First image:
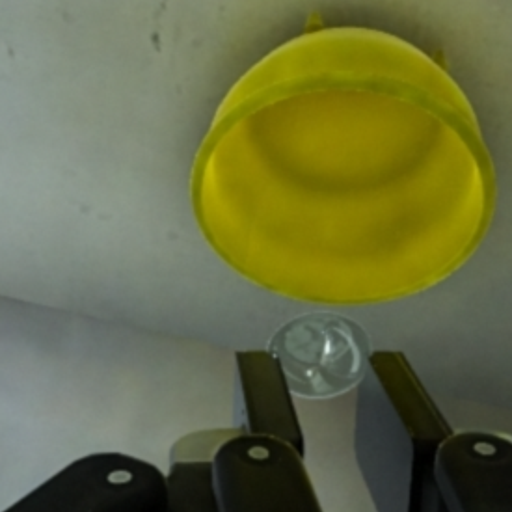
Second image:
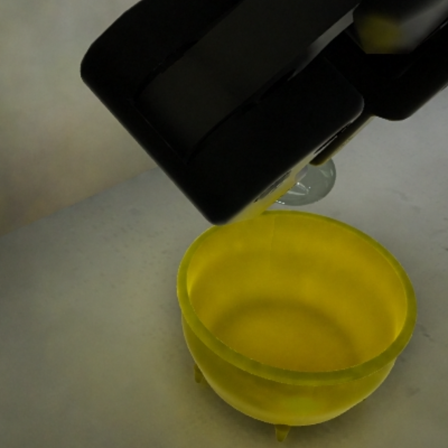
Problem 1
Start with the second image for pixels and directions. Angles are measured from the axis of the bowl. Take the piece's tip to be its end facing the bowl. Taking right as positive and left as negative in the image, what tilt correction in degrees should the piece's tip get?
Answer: -3°
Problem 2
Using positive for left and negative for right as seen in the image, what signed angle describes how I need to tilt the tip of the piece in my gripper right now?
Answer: 3°
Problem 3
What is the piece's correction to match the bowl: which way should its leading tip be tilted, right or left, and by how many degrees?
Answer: Left, 3 degrees
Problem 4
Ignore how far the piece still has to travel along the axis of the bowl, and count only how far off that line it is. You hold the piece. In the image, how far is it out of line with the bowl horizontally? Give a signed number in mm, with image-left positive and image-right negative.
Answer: +4.3 mm
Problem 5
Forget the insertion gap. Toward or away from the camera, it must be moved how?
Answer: Toward the camera
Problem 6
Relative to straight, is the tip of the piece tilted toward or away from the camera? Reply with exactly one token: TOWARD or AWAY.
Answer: AWAY
